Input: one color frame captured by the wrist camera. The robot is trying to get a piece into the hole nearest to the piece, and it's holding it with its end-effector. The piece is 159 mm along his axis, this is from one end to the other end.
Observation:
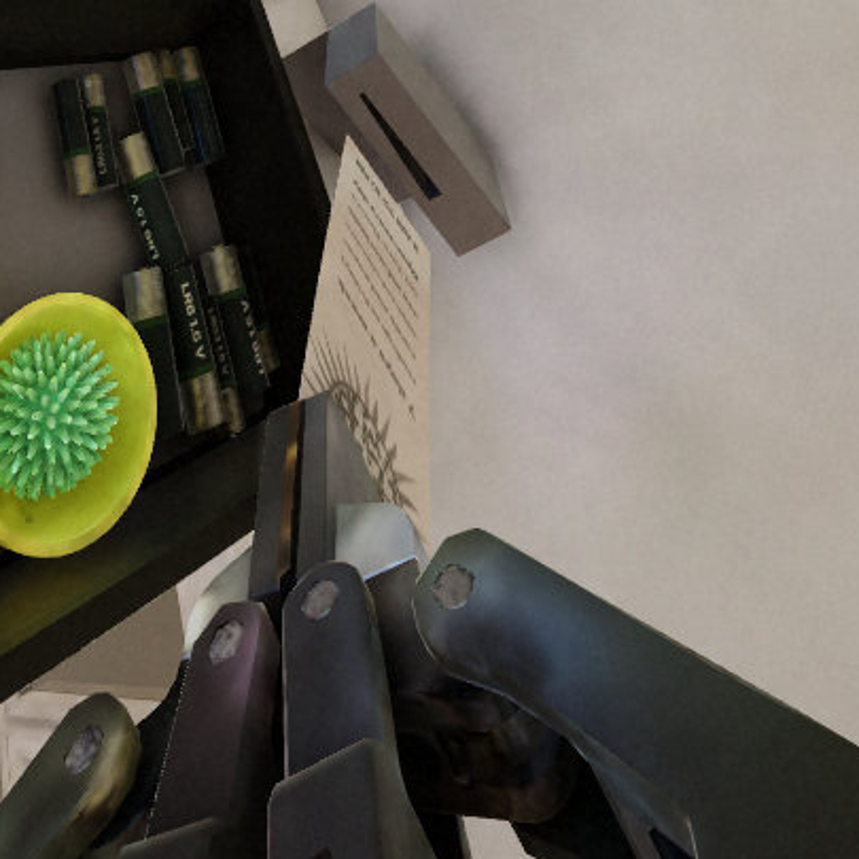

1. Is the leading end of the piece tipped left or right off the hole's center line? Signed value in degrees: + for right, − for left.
3

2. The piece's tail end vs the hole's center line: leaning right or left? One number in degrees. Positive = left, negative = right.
3

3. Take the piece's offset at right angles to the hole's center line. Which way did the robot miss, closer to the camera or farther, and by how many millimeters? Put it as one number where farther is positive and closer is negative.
-2.3 mm

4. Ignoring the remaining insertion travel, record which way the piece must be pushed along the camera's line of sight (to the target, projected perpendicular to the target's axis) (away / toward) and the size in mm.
Away, 2.3 mm
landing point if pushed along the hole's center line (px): (385, 140)
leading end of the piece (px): (388, 192)

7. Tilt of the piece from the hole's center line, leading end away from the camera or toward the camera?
away

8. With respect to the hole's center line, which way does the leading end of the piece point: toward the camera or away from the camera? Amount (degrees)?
15 degrees away
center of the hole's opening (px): (401, 145)
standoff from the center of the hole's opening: 32.0 mm
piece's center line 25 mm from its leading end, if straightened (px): (391, 242)
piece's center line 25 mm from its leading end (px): (386, 224)
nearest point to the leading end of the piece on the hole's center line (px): (406, 197)
